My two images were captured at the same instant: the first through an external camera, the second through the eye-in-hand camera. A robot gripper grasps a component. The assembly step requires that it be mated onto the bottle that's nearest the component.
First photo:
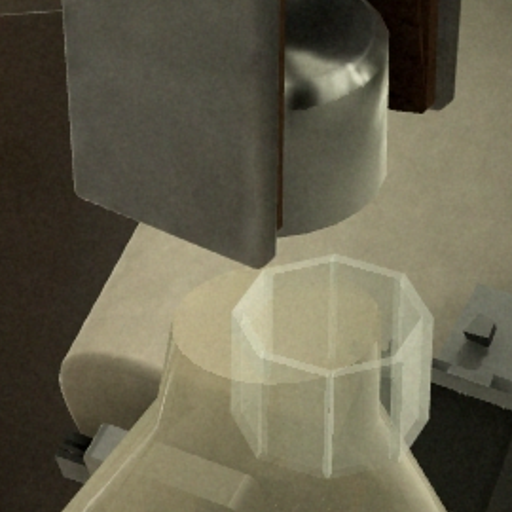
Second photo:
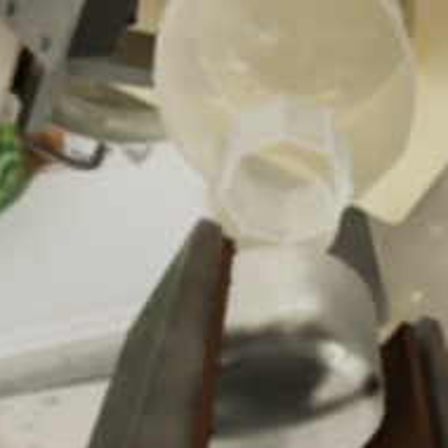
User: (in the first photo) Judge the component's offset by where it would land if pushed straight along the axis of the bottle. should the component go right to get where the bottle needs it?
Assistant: yes
